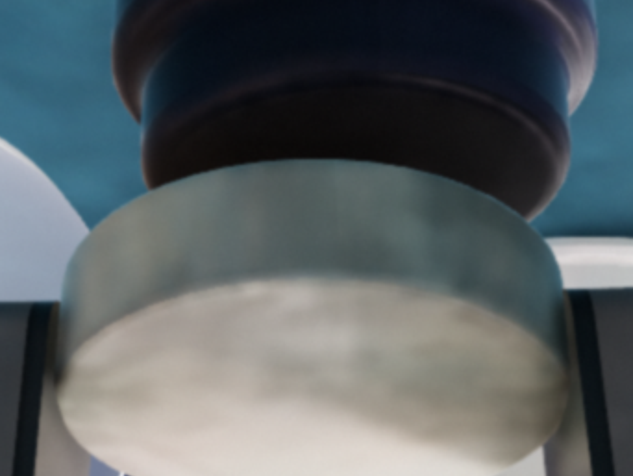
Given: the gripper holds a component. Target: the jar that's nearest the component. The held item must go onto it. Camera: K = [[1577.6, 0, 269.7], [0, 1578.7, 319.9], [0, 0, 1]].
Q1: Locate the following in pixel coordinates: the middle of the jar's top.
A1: (354, 187)
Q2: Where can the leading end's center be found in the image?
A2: (311, 299)
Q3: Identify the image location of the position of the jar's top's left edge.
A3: (141, 190)
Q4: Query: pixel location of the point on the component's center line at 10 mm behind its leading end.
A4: (312, 410)
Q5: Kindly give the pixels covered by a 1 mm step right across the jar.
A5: 12.4
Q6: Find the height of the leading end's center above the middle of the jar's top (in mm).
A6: 8
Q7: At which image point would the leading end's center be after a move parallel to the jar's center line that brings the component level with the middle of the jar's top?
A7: (310, 207)
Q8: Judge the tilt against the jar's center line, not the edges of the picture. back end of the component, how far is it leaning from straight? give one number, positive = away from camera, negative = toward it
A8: -7°
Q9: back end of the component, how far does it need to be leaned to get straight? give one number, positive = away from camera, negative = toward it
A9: +7°
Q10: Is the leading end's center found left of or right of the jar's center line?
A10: left
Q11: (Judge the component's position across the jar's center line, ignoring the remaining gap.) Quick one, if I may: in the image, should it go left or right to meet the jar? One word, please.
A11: right
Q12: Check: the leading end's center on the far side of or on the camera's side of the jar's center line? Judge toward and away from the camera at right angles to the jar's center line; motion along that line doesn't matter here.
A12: far side
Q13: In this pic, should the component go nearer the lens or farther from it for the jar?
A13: Nearer
